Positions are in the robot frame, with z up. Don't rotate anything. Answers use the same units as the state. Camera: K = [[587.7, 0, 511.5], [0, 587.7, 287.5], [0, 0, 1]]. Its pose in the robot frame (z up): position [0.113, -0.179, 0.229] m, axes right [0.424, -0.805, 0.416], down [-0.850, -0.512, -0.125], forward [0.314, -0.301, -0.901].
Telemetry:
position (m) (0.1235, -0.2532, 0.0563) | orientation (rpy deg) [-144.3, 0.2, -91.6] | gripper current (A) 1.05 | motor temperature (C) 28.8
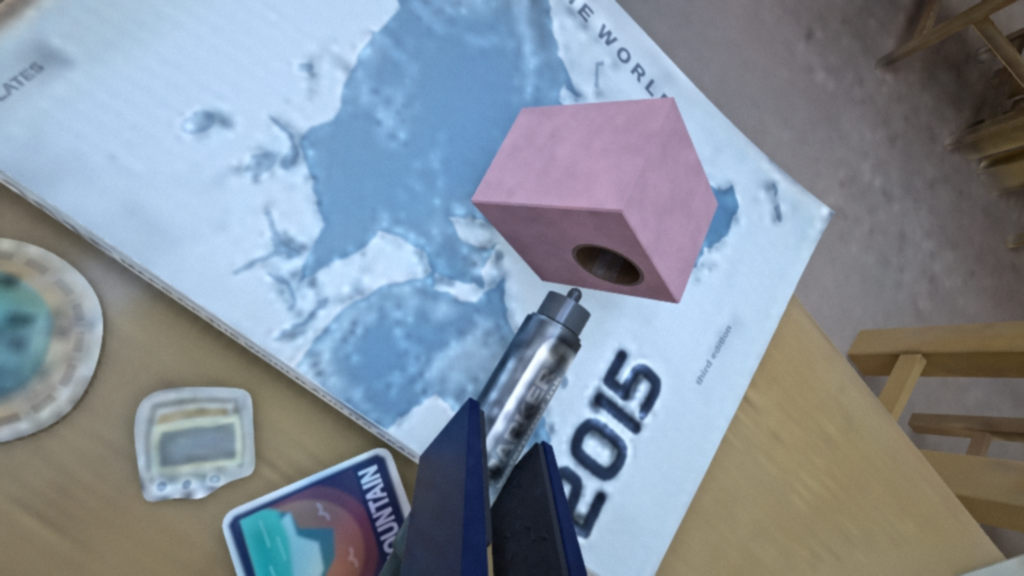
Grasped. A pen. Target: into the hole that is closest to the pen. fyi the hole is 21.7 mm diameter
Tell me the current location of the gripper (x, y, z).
(0.1235, -0.2532, 0.0563)
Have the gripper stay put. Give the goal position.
(0.1235, -0.2532, 0.0563)
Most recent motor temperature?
28.8 C
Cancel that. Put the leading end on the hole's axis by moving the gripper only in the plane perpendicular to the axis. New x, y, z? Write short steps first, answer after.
Now at (0.1235, -0.2532, 0.0563)
Move by (0.0000, -0.0013, 0.0101)
x: 0.1235 + 0.0000 = 0.1235
y: -0.2532 - 0.0013 = -0.2545
z: 0.0563 + 0.0101 = 0.0664
=> (0.1235, -0.2545, 0.0664)
